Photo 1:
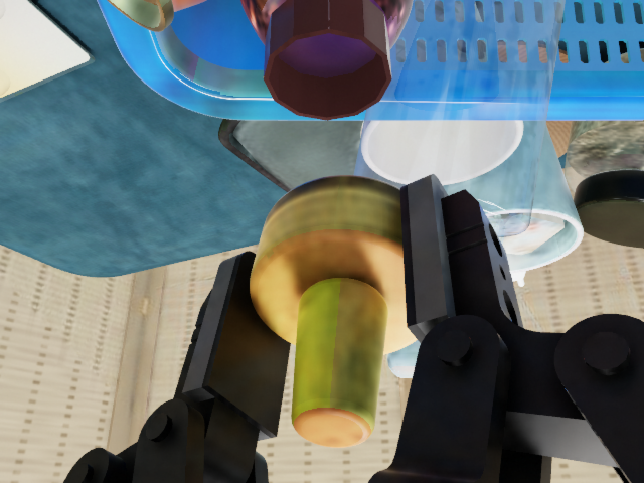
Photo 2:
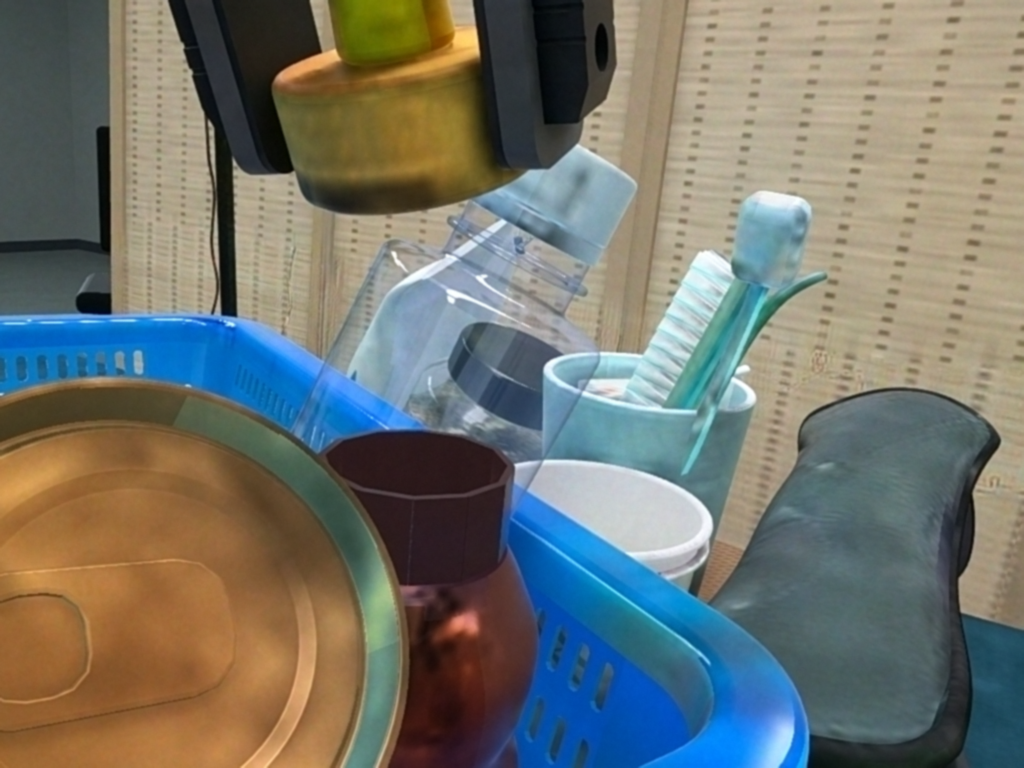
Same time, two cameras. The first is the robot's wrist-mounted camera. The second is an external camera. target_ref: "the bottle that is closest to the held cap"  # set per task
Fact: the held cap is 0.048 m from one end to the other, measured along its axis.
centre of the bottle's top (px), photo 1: (327, 79)
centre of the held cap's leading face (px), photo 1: (349, 242)
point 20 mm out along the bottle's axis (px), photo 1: (328, 138)
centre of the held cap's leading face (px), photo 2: (423, 172)
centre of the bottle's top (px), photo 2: (417, 459)
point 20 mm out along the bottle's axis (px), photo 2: (424, 351)
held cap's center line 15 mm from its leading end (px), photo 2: (404, 80)
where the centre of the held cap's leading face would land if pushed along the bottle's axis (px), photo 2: (406, 451)
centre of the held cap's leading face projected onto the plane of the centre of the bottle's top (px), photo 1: (343, 79)
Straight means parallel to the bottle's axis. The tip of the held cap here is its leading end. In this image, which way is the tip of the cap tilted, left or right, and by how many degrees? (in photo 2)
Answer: Right, 15 degrees
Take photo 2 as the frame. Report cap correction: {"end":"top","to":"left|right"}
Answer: {"end":"top","to":"right"}
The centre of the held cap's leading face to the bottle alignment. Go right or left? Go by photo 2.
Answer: right
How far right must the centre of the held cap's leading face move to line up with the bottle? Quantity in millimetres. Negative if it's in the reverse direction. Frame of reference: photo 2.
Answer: +2.1
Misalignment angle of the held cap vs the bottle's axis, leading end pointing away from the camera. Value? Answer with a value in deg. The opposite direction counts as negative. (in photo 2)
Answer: +16
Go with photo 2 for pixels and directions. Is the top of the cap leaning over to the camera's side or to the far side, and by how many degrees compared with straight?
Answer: To the camera's side, 16 degrees.
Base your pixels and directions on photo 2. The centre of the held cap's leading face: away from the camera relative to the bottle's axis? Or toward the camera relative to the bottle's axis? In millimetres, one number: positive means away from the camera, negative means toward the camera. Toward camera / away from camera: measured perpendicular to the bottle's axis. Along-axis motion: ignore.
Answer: +4.0
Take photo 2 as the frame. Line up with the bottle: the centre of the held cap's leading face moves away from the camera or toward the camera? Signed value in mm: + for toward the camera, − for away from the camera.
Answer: +4.0
